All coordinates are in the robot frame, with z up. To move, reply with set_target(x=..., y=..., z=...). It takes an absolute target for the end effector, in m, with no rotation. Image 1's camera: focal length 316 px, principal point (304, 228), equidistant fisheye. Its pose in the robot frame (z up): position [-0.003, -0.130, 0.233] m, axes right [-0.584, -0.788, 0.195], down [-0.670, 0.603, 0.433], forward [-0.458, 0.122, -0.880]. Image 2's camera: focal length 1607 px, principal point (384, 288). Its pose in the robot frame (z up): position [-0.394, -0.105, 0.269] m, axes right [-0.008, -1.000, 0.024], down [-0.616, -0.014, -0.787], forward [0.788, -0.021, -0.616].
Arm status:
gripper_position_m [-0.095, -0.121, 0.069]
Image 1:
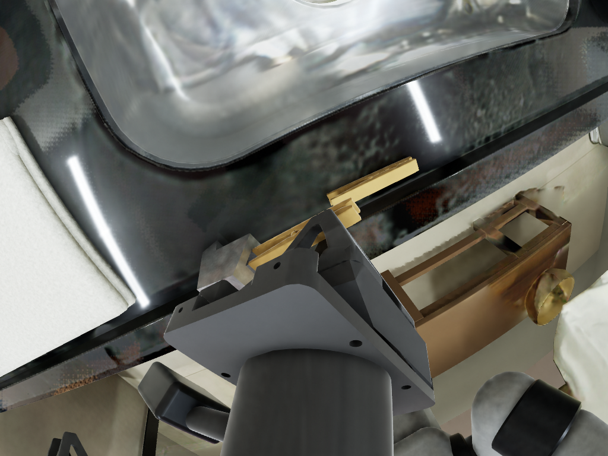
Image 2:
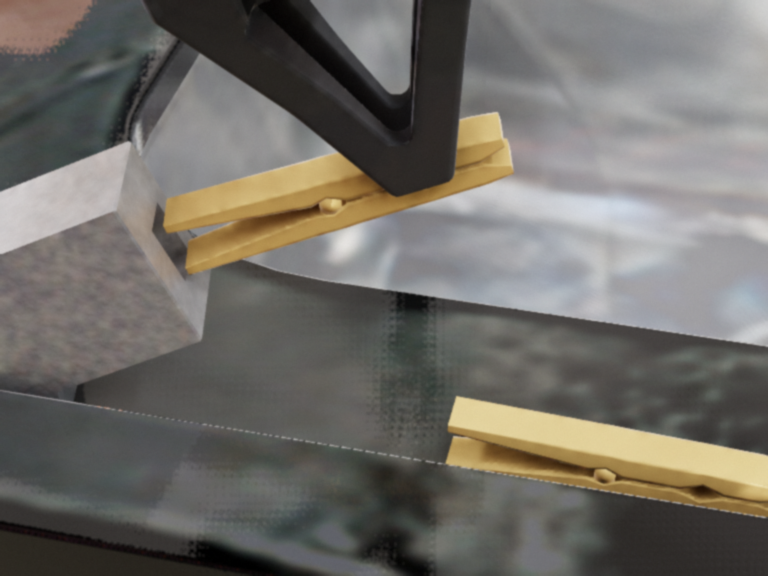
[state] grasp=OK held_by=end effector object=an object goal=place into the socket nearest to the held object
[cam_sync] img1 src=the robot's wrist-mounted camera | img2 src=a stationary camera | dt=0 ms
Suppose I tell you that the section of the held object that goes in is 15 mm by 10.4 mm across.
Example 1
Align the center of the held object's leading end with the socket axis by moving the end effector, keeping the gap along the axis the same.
set_target(x=-0.096, y=-0.121, z=0.069)
